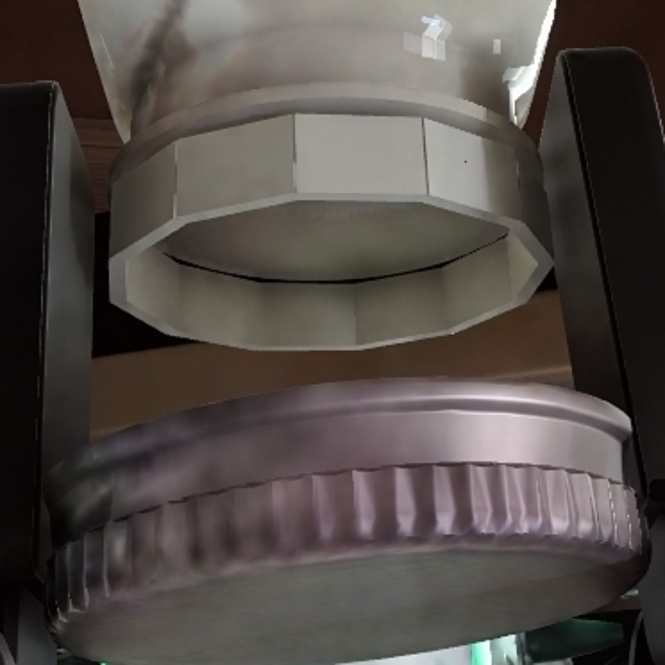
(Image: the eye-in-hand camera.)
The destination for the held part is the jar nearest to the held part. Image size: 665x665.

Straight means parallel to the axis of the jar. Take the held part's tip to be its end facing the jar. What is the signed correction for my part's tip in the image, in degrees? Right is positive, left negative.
3°

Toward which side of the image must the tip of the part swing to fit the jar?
Right

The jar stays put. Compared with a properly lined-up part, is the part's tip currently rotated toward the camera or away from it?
The tip is rotated 2° away from the camera.

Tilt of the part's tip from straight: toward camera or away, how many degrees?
Away, 2°

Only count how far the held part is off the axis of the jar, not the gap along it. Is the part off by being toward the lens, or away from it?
Toward the lens, 9.0 mm.

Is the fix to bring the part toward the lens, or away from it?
Away from the lens, 9.0 mm.
